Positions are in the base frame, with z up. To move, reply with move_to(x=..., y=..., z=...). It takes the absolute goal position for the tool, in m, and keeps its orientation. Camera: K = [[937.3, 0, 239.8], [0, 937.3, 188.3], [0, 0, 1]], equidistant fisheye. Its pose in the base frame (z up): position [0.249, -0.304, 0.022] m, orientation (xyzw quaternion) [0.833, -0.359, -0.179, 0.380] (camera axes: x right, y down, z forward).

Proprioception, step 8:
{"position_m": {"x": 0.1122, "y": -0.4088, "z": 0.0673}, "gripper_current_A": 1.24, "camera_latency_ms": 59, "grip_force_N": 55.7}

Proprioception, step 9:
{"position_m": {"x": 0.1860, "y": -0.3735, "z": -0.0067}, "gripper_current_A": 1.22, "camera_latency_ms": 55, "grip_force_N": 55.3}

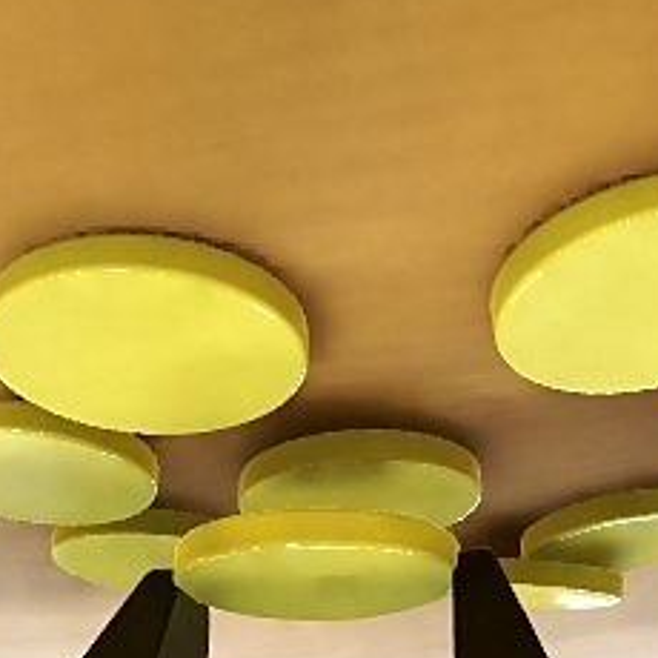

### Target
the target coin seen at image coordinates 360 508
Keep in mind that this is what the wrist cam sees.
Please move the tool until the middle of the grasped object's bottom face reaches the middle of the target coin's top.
move_to(x=0.1811, y=-0.3862, z=-0.0164)
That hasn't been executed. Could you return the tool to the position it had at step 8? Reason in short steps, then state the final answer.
Now at {"x": 0.1860, "y": -0.3735, "z": -0.0067}
Move by {"x": -0.0738, "y": -0.0353, "z": 0.0740}
x: 0.1860 - 0.0738 = 0.1122
y: -0.3735 - 0.0353 = -0.4088
z: -0.0067 + 0.0740 = 0.0673
Answer: move_to(x=0.1122, y=-0.4088, z=0.0673)
